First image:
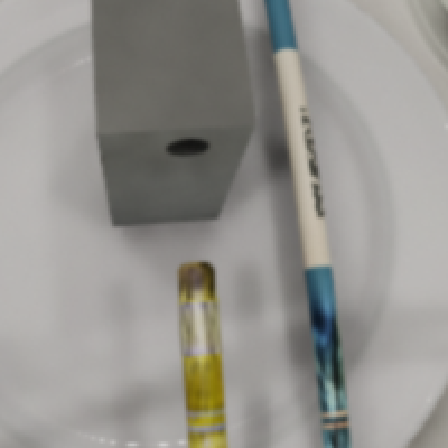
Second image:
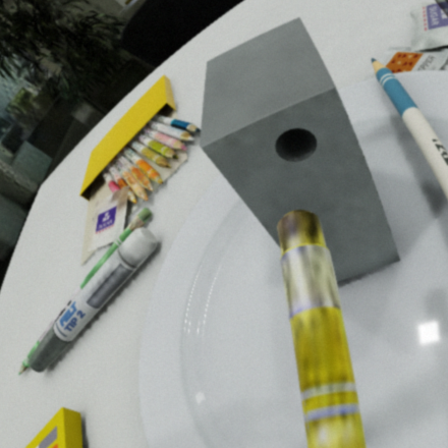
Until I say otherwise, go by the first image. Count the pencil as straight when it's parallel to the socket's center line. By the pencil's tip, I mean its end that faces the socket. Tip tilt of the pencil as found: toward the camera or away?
As found, the tip is tilted 6° toward the camera.

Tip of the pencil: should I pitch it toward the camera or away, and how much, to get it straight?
Away, 6°

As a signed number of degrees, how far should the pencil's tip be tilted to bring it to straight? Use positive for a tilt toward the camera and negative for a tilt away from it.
-6°

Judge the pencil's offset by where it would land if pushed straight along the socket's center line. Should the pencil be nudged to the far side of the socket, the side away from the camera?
Yes

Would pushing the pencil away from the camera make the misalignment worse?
No

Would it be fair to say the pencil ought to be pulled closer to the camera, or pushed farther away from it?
pushed

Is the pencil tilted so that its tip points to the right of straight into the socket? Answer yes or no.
yes

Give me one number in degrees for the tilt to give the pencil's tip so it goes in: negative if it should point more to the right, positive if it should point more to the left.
+2°

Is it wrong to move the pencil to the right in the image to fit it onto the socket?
No
